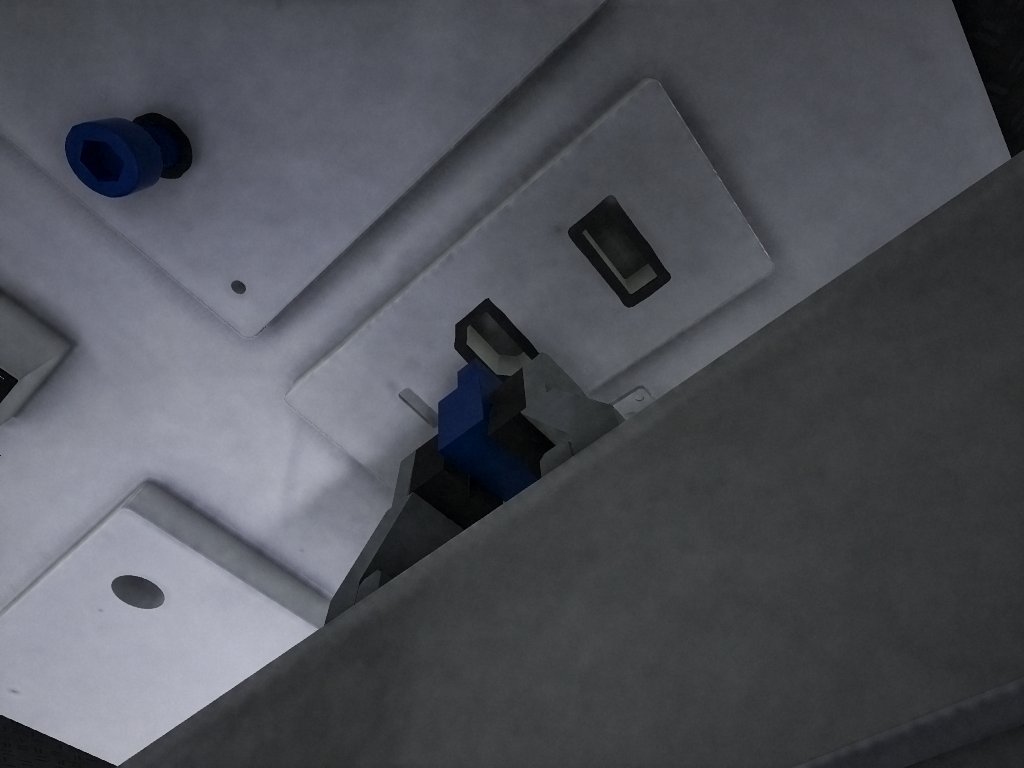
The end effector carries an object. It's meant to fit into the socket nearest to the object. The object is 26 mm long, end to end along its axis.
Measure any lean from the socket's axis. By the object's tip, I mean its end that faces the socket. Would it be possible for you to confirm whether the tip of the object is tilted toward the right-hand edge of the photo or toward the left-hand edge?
It is tilted toward the left-hand edge.
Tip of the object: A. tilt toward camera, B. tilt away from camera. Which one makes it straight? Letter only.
B
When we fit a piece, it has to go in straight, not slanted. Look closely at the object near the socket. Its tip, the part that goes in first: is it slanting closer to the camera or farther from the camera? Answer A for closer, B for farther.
A
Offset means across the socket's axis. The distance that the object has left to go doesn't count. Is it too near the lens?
No
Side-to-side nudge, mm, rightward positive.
1.1 mm
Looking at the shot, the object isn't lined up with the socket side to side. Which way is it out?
Left
